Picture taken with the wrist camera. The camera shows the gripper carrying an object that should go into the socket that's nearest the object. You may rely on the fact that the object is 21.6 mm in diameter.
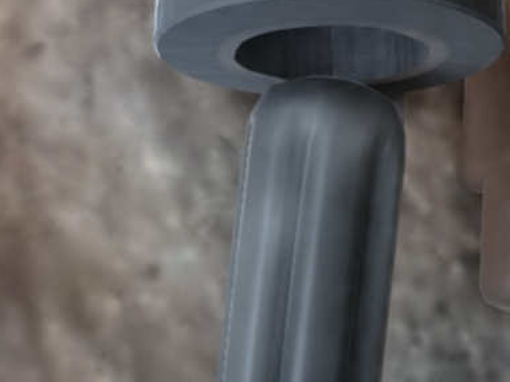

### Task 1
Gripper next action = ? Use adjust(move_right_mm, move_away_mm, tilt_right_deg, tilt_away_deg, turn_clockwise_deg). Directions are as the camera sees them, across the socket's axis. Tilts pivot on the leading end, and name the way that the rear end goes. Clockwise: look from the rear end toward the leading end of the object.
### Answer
adjust(0.1, -4.7, 6, 1, 0)
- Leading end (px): (331, 86)
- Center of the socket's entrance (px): (332, 57)
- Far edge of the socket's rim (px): (332, 82)
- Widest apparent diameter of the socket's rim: 196 px
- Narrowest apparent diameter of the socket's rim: 57 px
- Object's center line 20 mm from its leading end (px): (315, 235)
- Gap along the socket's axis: 2.7 mm
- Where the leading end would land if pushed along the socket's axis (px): (331, 67)
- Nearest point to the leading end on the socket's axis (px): (332, 77)
